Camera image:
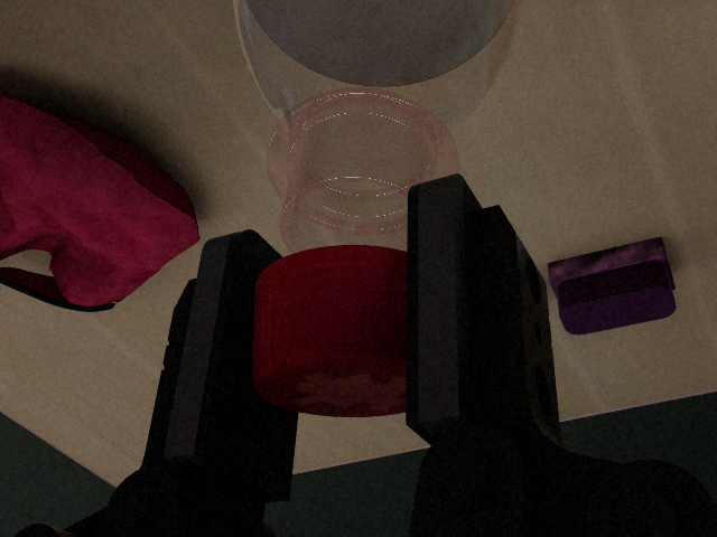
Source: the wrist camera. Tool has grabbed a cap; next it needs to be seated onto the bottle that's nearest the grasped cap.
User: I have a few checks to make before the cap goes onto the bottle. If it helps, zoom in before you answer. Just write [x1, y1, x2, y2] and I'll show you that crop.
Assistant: [150, 110, 480, 440]
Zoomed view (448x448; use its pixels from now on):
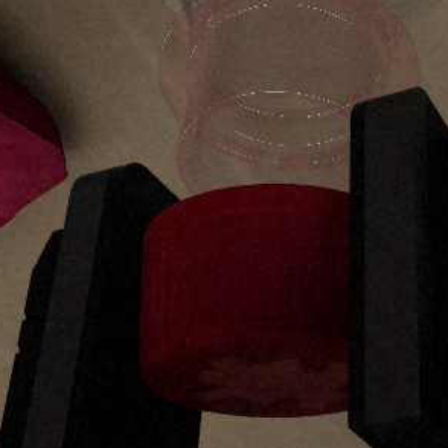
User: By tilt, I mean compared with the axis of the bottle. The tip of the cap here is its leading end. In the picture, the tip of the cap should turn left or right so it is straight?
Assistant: right
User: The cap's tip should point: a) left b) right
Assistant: b
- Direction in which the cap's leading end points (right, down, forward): [0.00, -0.90, 0.44]
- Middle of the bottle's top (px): [280, 167]
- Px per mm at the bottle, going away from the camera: 5.8
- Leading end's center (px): [276, 243]
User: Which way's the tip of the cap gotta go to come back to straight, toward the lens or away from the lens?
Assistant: Away
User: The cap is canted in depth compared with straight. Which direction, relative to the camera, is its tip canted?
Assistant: Toward the camera
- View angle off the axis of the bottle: 47°
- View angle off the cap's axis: 65°
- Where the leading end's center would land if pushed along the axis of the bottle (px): [282, 168]
